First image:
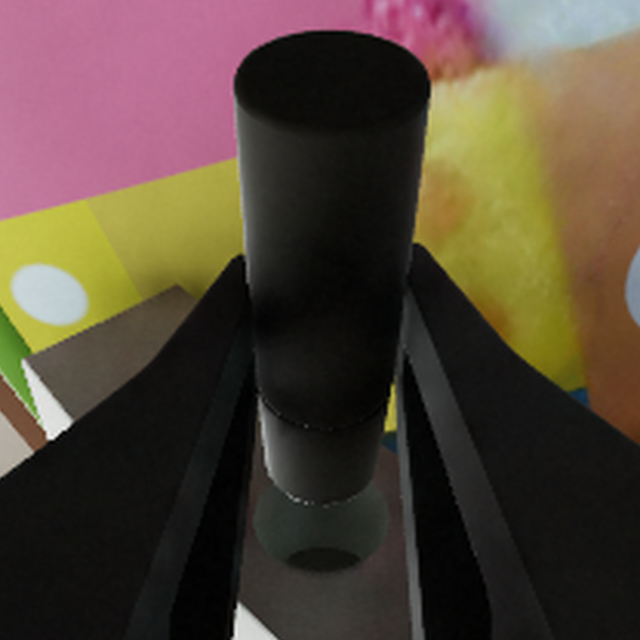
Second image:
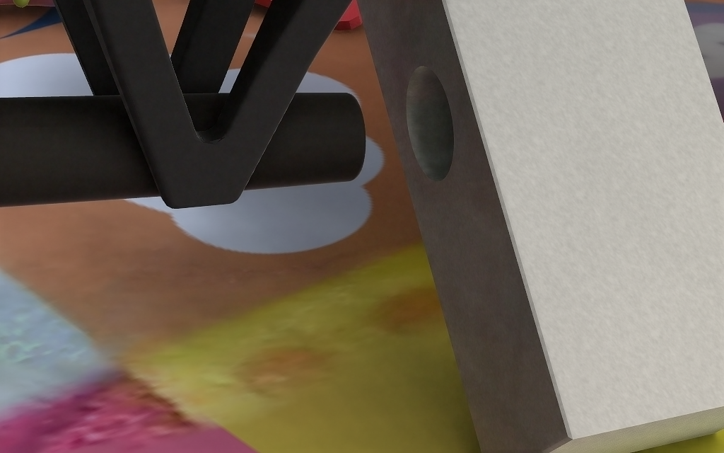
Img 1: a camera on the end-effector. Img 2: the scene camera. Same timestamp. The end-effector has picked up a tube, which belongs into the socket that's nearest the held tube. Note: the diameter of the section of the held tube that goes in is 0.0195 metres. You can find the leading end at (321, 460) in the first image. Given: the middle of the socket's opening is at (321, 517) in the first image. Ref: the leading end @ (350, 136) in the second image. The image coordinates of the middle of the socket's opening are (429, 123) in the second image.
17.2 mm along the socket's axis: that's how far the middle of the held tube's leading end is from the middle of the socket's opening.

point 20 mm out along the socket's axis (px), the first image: (320, 452)
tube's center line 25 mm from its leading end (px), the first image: (324, 371)
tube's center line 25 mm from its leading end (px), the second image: (232, 142)
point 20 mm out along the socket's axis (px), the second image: (338, 137)
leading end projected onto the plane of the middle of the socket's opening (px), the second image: (428, 125)
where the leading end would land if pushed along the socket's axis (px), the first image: (322, 515)
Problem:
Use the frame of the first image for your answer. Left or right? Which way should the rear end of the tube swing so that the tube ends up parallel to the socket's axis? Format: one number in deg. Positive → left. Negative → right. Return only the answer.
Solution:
1
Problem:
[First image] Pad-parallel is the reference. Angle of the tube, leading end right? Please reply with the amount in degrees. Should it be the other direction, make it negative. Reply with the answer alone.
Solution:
0
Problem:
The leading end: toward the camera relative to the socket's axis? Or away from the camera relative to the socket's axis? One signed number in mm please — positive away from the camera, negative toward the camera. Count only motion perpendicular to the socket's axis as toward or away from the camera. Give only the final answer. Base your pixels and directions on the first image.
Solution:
0.3
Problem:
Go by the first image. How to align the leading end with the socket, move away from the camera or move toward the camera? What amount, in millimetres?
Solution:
0.3 mm toward
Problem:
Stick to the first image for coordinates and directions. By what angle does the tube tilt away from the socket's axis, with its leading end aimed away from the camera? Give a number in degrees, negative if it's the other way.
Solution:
6
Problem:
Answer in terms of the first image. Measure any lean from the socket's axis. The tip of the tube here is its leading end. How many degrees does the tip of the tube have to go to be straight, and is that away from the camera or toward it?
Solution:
6°, toward the camera
